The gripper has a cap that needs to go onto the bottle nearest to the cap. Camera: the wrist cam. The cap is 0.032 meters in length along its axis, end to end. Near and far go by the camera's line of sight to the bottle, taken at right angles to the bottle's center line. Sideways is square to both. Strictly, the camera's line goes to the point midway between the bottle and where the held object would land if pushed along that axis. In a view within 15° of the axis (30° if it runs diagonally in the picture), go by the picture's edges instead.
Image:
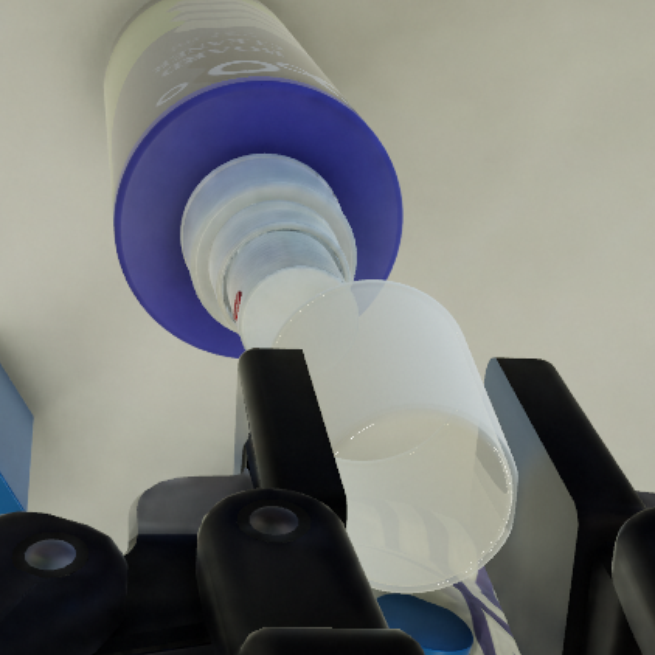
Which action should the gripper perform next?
Swing the cap's back end 2 degrees right, pivoting on its leading end. Shift the cap 5.5 mm left and 4.3 mm to the far side. Then push it straight on.
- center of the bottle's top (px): [299, 324]
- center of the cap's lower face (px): [366, 374]
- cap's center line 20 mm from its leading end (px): [395, 451]
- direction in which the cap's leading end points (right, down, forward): [0.02, -0.33, 0.94]
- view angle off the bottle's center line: 21 degrees
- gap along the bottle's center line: 34.8 mm
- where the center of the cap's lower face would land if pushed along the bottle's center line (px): [324, 283]
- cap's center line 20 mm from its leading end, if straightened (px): [399, 443]
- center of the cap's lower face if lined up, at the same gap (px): [337, 422]
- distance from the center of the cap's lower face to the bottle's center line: 7.0 mm
